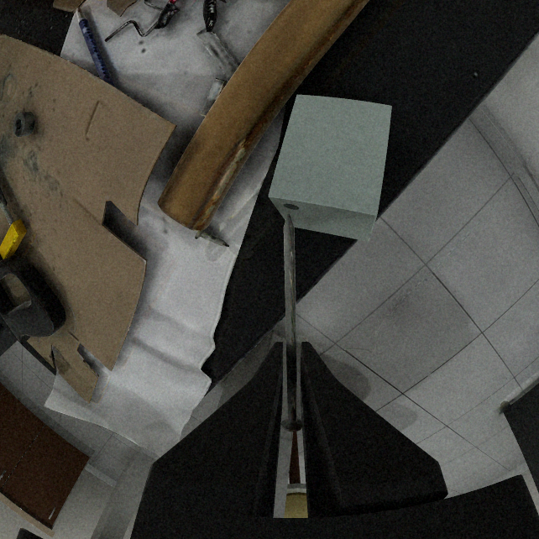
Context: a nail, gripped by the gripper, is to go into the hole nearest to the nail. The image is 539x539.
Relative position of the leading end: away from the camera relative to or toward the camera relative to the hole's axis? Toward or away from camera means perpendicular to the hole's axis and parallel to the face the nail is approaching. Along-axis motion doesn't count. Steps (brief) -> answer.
Leading end at (288, 214), hole at (291, 206)
Gap along the axis ≈ 2.4 mm
Pushed straight in, it lands at (290, 208)
Its miss has a component of 1.6 px away from the camera
Scale that way ≈ 0.77 px/mm
Offset = 1.6 / 0.77 = 2.1 mm
So: away

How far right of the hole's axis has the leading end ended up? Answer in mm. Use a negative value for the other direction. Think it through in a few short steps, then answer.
Leading end at (288, 214), hole at (291, 206)
Gap along the axis ≈ 2.4 mm
Pushed straight in, it lands at (290, 208)
Its miss has a component of 0.9 px left
Scale that way ≈ 2.68 px/mm
Offset = 0.9 / 2.68 = 0.3 mm
So: -0.3

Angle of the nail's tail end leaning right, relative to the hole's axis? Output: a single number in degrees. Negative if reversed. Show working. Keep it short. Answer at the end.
Leading end at (288, 214)
50 mm back along its center line: (291, 344)
If it were straight, that would be at (257, 345)
The difference has a component of 34.1 px right
At about 2.65 px/mm, that's 34.1 / 2.65 = 12.9 mm
Its tail end leans asin(12.9 / 50) = 15° that way, so its leading end points left
So: 15

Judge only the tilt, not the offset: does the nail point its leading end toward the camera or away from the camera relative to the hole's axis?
toward

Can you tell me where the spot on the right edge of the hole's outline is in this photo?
(299, 208)

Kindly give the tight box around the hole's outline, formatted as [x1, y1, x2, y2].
[283, 203, 299, 209]

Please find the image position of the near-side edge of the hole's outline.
(291, 204)

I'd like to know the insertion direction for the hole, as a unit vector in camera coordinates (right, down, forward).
[0.23, -0.97, 0.04]

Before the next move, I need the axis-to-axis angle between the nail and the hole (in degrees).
16°
